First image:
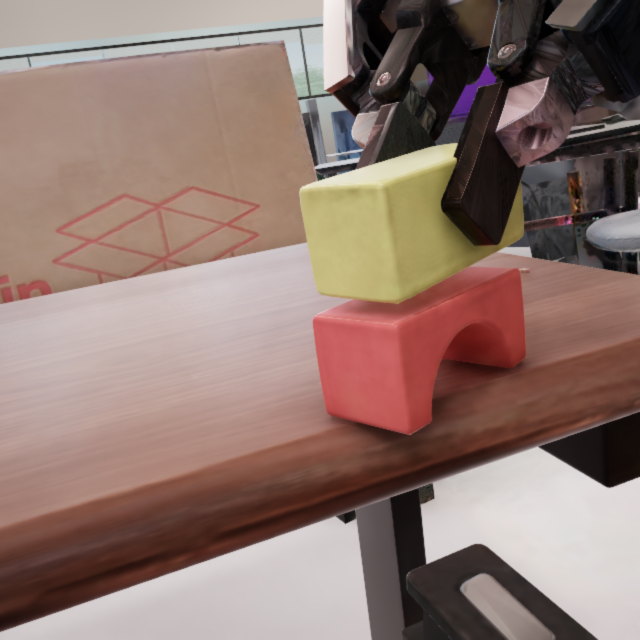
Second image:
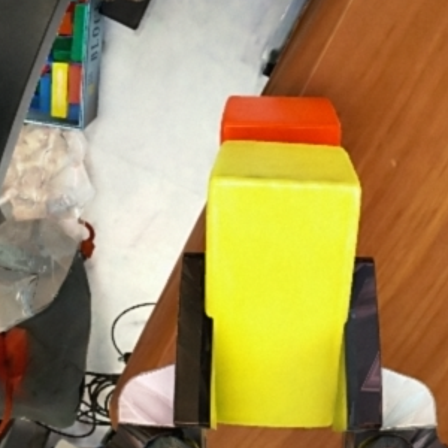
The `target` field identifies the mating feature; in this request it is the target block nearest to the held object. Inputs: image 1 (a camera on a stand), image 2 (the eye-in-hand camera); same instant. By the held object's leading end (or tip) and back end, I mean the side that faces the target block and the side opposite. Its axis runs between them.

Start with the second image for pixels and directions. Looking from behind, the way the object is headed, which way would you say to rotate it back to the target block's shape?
Counterclockwise.
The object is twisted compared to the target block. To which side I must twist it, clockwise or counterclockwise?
Counterclockwise
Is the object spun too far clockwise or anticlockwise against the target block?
clockwise
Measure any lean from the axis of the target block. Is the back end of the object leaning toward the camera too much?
Yes
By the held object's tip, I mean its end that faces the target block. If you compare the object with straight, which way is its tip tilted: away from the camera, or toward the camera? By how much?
Away from the camera, 4 degrees
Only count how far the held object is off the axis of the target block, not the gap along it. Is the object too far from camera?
Yes
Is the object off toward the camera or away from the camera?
away from the camera
